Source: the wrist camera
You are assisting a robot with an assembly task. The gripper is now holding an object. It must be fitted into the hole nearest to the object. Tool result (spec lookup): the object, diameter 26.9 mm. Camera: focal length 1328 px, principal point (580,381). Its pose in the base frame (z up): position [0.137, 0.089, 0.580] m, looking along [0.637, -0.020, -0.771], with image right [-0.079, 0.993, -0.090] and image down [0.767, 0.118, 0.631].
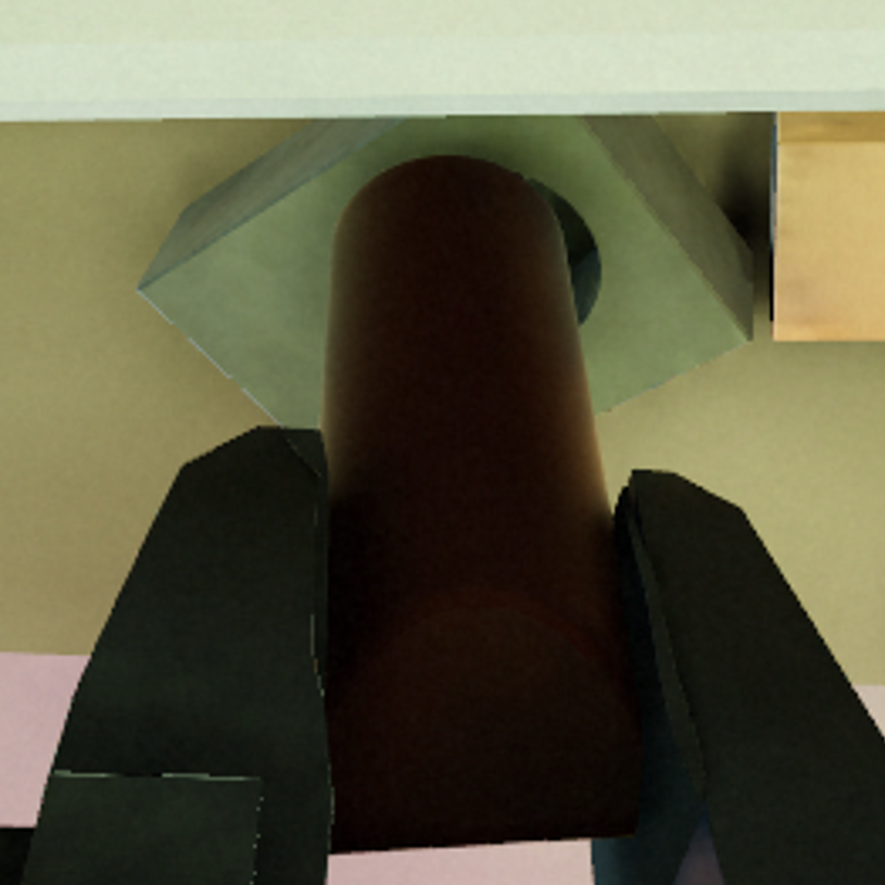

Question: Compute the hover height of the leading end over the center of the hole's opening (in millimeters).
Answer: 6.0 mm
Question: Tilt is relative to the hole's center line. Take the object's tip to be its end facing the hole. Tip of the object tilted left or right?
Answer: Left
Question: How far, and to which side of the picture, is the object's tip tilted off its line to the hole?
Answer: 11° to the left
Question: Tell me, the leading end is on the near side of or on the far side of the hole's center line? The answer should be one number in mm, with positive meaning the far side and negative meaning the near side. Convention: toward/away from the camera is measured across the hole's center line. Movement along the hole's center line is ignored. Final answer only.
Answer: -4.8
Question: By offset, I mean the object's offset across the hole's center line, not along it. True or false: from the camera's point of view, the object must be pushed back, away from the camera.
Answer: True
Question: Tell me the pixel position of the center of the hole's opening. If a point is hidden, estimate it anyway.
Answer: (485,267)
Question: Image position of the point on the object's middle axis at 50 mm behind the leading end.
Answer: (465,575)
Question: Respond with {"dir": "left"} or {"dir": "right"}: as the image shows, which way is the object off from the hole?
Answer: {"dir": "left"}
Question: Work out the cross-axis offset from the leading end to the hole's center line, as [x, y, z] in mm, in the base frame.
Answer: [5.6, 3.7, 0.0]
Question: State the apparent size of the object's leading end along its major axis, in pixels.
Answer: 233 px
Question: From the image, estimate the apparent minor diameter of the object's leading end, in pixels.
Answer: 192 px
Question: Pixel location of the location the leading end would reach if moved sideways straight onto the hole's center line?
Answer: (478,296)
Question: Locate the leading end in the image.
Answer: (448,253)
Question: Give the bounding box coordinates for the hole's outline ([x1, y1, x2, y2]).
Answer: [371, 166, 601, 359]
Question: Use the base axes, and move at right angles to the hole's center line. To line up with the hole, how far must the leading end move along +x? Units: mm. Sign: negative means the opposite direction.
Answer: 5.6
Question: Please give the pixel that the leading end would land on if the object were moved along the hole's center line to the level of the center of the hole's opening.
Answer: (457,225)
